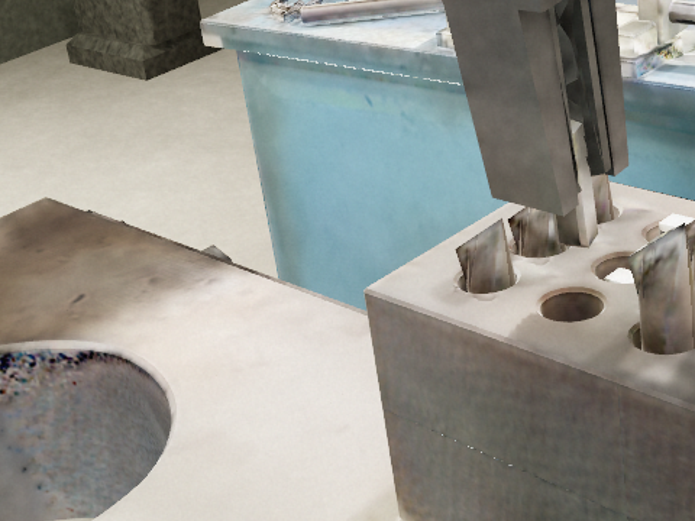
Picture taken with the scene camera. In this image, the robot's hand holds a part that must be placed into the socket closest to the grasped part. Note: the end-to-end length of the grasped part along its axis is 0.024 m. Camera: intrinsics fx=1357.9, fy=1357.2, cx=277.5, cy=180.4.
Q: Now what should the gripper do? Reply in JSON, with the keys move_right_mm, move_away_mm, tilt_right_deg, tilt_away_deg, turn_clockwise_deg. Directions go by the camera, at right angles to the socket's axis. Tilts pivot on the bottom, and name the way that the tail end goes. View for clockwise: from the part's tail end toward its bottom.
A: {"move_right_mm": -2.0, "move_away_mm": -2.0, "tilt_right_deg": 2, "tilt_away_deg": 6, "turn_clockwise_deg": 0}
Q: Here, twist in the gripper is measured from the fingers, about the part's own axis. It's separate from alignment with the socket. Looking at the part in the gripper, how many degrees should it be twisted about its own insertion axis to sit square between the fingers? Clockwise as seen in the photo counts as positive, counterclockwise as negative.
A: 15°
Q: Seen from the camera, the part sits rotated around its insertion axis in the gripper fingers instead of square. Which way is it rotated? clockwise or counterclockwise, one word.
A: counterclockwise
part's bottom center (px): [576, 240]
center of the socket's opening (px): [571, 304]
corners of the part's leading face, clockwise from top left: [567, 230], [598, 233], [586, 251], [555, 247]
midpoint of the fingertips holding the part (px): [559, 176]
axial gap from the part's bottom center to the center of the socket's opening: 12.1 mm
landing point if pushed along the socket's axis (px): [581, 298]
